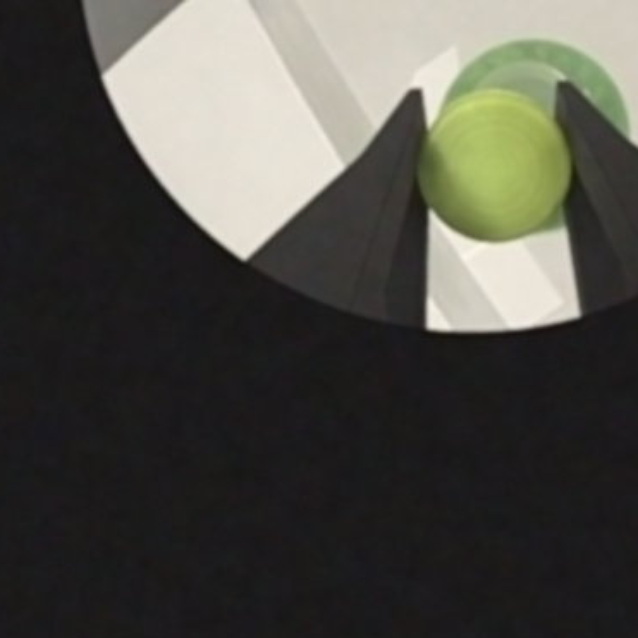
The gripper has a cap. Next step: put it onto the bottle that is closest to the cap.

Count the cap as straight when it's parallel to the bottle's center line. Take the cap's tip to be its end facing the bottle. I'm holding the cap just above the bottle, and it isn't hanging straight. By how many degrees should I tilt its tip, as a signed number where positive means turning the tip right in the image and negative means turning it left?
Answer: 8°

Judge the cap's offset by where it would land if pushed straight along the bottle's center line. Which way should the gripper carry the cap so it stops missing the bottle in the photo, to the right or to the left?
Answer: It should carry it to the right.

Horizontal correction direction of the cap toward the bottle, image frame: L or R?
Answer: R

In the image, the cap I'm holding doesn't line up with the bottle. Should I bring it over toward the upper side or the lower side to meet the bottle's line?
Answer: upper

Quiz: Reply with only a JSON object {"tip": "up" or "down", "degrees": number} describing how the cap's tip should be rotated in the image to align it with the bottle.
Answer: {"tip": "down", "degrees": 11}
